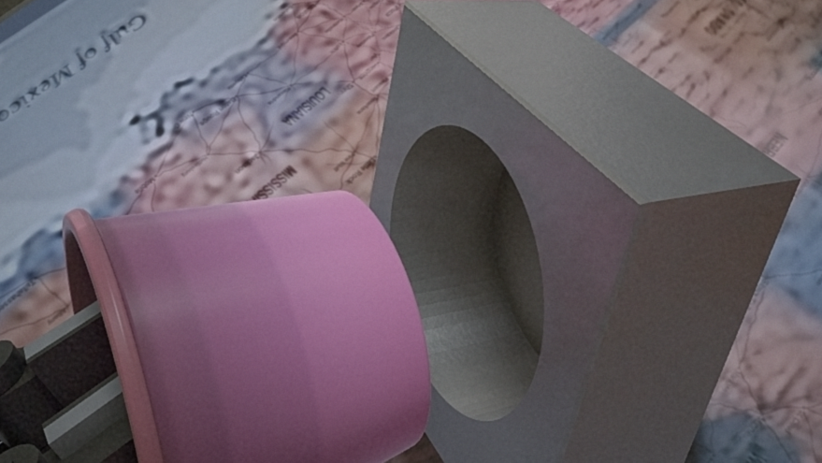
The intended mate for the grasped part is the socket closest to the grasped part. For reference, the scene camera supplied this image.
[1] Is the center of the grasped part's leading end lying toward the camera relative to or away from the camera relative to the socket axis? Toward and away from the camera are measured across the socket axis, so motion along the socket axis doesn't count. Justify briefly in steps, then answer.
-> Leading end at (368, 317), socket at (456, 271)
Gap along the axis ≈ 21.8 mm
Pushed straight in, it lands at (456, 299)
Its miss has a component of 5.4 px away from the camera
Scale that way ≈ 2.18 px/mm
Offset = 5.4 / 2.18 = 2.5 mm
=> away

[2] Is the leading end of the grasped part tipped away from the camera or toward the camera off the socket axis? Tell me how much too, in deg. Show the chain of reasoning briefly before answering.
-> Leading end at (368, 317)
30 mm back along its center line: (230, 361)
If it were straight, that would be at (229, 345)
The difference has a component of 2.7 px away from the camera
At about 1.41 px/mm, that's 2.7 / 1.41 = 1.9 mm
Its back end leans asin(1.9 / 30) = 4° that way, so its leading end points toward the camera
=> toward, 4°

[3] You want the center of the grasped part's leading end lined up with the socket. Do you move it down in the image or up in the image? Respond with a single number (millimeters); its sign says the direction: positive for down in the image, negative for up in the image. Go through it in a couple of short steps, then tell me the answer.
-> Leading end at (368, 317), socket at (456, 271)
Gap along the axis ≈ 21.8 mm
Pushed straight in, it lands at (456, 299)
Its miss has a component of 27.9 px down in the image
Scale that way ≈ 4.5 px/mm
Offset = 27.9 / 4.5 = 6.2 mm
=> -6.2
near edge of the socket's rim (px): (538, 253)
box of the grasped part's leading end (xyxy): [317, 189, 431, 447]
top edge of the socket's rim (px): (430, 128)
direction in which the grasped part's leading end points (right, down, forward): [0.85, -0.19, 0.49]
